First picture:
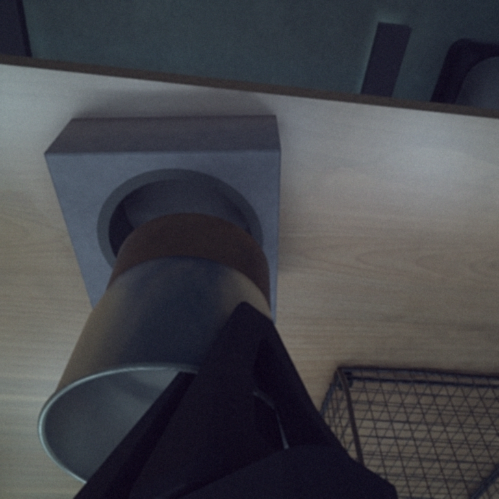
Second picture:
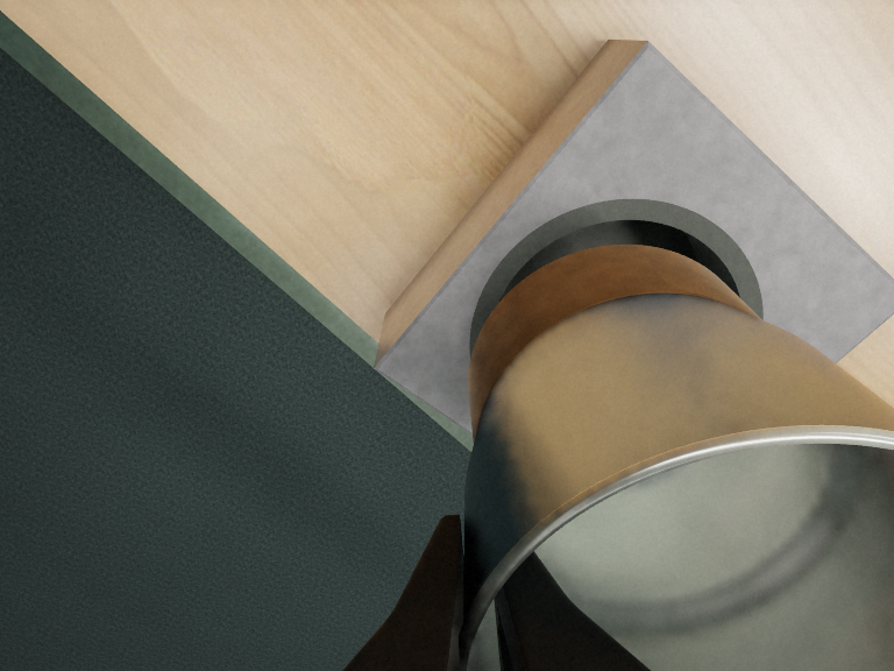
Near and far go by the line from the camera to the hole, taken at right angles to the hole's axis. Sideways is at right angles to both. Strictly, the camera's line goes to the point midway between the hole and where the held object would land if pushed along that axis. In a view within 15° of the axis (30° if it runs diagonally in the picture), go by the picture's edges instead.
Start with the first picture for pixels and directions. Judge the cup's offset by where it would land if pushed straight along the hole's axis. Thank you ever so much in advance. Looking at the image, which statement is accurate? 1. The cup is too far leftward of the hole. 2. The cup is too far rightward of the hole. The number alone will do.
2
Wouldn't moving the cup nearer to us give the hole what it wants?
No
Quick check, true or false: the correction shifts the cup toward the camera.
False
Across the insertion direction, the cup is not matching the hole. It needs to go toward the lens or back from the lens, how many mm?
Back from the lens, 4.3 mm.
